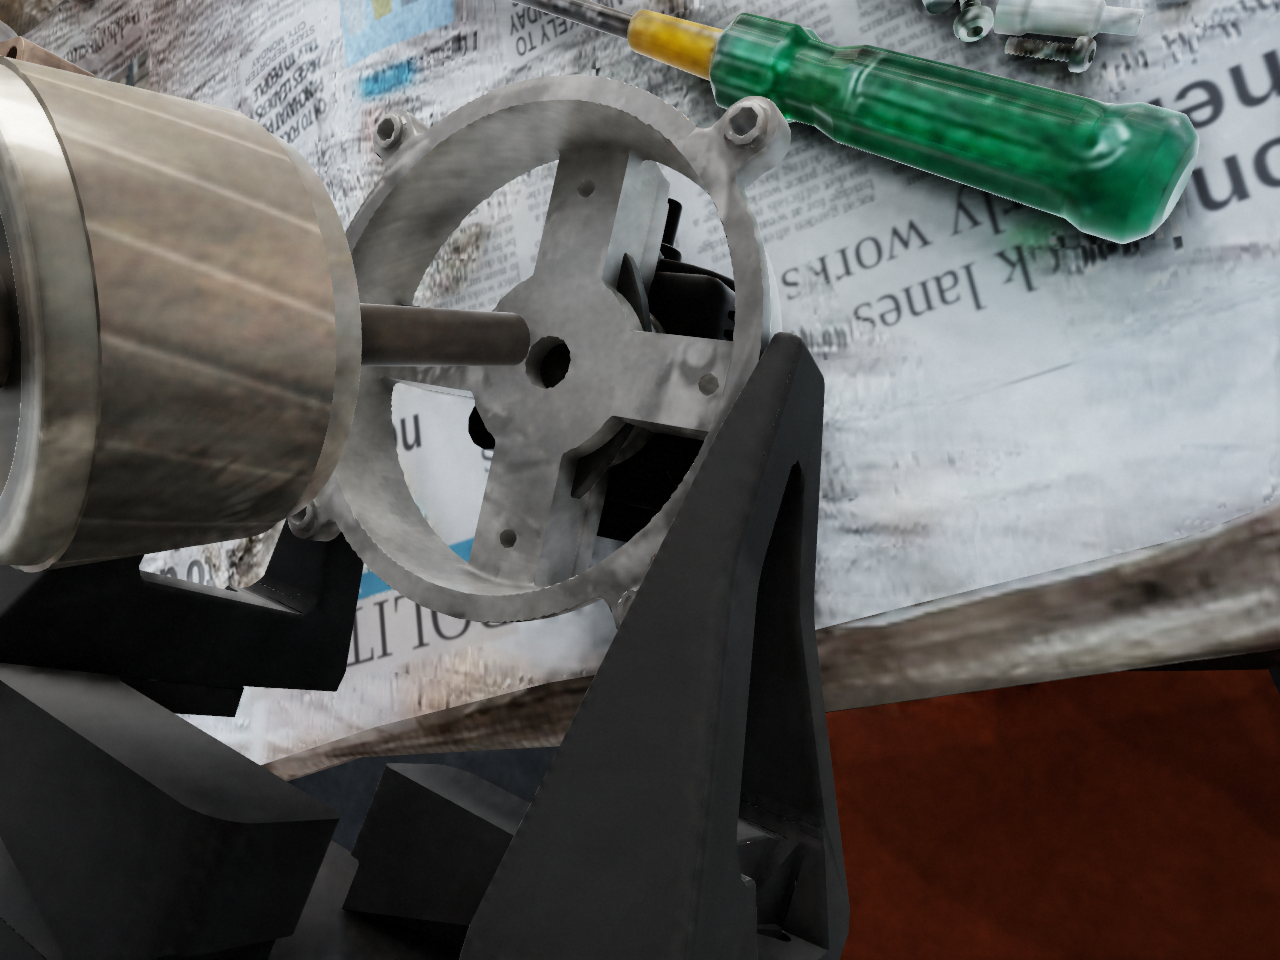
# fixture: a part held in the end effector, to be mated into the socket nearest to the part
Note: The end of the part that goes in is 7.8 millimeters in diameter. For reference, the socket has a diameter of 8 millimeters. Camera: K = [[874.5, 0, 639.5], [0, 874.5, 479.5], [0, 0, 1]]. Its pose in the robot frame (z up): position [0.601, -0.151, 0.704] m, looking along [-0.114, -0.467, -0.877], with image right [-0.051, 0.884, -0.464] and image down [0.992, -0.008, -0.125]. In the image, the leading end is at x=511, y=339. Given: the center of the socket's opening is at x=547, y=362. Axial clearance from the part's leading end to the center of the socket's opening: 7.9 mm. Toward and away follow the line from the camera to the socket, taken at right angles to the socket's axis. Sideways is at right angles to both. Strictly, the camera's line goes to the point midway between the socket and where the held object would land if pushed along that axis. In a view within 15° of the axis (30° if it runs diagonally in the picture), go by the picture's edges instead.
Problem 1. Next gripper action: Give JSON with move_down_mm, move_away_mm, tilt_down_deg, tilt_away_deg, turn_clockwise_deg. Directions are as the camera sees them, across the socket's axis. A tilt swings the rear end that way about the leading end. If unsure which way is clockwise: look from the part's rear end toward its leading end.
{"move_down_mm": 0.9, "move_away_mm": -1.8, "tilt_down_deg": -16, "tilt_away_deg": -4, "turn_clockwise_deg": 0}

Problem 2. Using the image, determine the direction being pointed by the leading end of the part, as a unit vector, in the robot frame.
[-0.22, 0.17, -0.96]

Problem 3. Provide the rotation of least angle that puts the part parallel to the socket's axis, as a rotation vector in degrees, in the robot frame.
[-10, -13, 0]

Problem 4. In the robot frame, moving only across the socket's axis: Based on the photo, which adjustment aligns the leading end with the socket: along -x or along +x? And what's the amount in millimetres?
+x, 1.6 mm
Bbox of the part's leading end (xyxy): [493, 313, 530, 365]
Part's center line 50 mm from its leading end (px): x=161, y=329
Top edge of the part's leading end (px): x=516, y=313
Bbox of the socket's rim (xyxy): [525, 336, 569, 387]
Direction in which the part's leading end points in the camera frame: [0.61, -0.10, 0.78]
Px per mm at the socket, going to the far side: 5.2
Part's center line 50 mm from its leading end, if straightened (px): x=210, y=204
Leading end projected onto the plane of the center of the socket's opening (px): x=541, y=353
